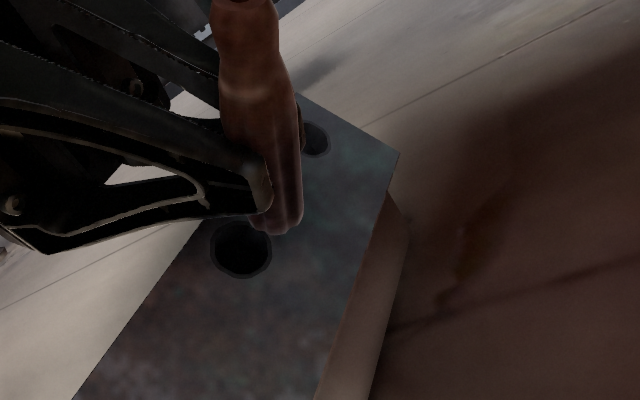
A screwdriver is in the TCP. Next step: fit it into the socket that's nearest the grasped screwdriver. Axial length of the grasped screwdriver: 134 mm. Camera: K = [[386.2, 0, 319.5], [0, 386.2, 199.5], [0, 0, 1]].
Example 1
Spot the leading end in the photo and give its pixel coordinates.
(276, 215)
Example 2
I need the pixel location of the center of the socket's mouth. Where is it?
(241, 248)
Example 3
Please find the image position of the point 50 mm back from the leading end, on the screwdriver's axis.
(246, 30)
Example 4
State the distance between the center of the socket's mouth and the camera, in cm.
11.0 cm
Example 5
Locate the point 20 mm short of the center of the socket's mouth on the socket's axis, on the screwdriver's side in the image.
(258, 213)
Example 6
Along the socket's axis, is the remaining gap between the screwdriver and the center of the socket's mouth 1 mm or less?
no
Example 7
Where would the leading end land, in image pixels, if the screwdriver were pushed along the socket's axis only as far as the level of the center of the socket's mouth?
(261, 242)
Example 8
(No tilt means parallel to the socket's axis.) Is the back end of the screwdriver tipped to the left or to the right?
left
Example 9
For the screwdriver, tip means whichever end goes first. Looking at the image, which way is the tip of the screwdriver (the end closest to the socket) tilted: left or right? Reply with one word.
right
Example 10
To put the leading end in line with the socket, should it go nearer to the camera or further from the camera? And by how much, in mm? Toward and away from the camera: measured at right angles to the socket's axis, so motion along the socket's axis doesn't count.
nearer, 4.5 mm
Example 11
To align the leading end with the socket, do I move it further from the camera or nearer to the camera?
nearer
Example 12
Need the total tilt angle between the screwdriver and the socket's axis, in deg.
21 deg
